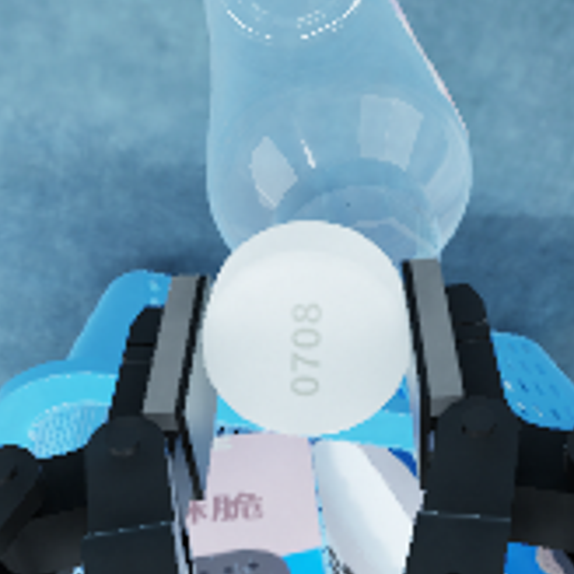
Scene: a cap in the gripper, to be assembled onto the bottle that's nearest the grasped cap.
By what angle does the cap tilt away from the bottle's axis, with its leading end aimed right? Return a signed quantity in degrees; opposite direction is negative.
+4
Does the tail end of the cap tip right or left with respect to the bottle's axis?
left
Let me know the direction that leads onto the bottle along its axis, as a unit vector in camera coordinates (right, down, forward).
[0.01, -0.47, 0.88]
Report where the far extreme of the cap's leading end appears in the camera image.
x=322, y=392
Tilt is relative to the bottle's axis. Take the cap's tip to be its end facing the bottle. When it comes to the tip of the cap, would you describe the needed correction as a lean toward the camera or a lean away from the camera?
Toward
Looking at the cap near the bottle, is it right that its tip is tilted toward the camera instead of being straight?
No
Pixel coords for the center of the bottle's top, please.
x=363, y=281
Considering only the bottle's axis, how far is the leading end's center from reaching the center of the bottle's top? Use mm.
7.4 mm
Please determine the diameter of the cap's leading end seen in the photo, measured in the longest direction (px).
193
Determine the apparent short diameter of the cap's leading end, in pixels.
173
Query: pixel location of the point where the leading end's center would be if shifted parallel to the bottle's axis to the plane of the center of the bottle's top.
x=304, y=284
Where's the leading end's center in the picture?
x=308, y=309
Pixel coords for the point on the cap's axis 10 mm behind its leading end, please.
x=307, y=333
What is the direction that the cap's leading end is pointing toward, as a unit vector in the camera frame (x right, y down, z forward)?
[0.14, -0.21, 0.97]
